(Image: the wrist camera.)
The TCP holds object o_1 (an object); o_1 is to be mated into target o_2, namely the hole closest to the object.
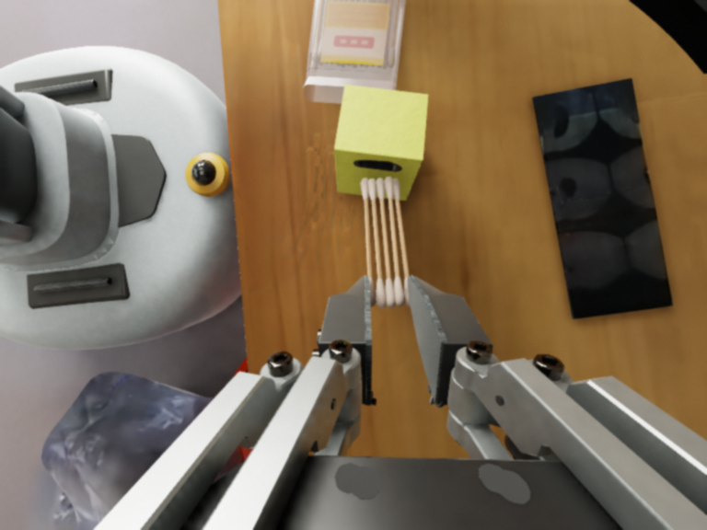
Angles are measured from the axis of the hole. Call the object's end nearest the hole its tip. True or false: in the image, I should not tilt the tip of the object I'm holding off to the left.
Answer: True
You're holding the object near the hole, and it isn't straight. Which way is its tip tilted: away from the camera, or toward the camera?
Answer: away
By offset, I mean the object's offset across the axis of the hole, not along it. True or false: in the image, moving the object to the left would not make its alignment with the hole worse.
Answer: True
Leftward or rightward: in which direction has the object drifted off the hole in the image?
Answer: Rightward
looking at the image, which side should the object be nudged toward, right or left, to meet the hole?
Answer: left
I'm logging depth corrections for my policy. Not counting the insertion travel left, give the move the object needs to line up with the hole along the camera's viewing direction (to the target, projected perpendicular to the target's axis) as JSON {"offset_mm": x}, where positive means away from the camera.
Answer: {"offset_mm": -1.4}
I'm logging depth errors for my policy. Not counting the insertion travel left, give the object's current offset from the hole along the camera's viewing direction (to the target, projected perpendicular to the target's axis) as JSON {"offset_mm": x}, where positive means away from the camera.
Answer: {"offset_mm": 1.4}
